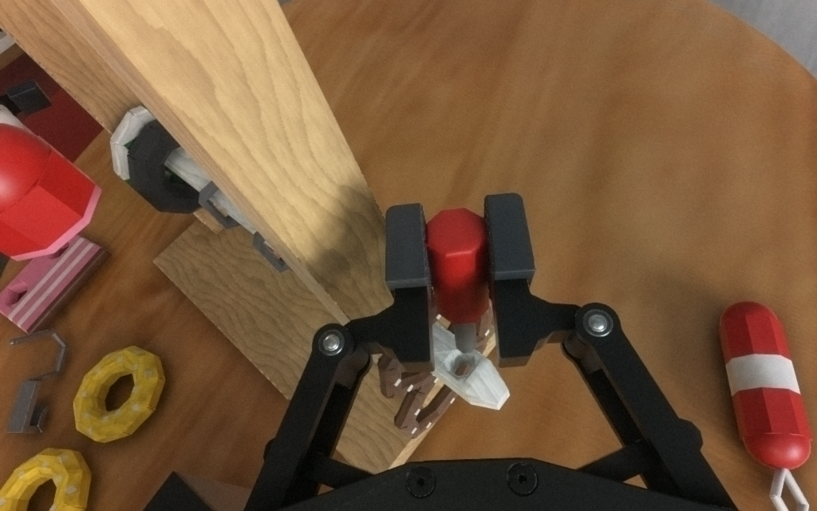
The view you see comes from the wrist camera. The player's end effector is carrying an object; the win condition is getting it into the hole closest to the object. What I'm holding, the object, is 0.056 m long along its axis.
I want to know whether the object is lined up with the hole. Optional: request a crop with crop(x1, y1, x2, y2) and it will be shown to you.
crop(410, 290, 520, 400)
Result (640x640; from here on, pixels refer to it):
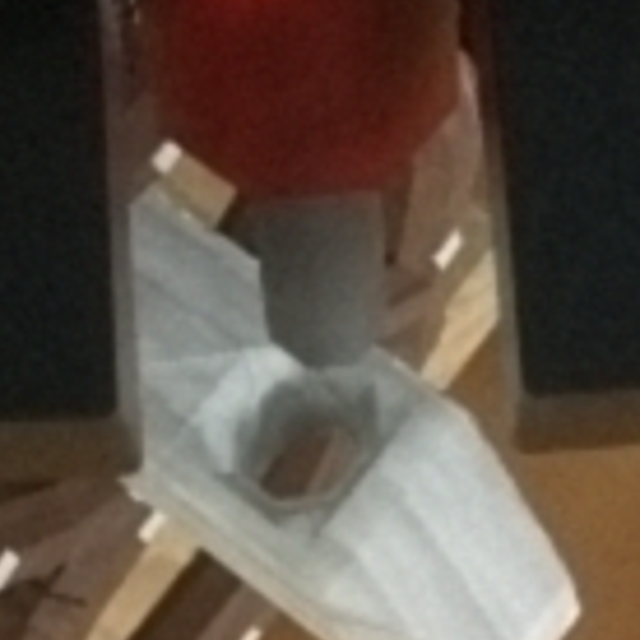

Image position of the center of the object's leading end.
[328, 347]

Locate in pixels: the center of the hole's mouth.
[291, 427]

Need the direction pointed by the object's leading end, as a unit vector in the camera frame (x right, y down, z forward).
[0.14, 0.60, 0.79]

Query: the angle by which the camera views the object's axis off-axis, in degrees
26 degrees

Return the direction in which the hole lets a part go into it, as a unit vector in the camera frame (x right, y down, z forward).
[0.24, 0.52, 0.82]

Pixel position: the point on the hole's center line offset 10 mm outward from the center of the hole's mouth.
[261, 363]

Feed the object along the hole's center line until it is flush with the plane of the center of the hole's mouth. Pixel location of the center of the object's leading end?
[356, 415]

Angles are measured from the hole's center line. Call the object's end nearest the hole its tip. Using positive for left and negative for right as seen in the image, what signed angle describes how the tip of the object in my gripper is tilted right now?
7°

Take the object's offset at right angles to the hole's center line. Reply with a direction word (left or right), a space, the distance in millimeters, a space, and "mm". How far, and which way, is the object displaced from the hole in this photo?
right 3.5 mm

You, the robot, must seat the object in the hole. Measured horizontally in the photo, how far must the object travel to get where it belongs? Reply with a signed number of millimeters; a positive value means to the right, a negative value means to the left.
-3.5 mm

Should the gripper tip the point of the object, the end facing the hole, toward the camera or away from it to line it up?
Away from it
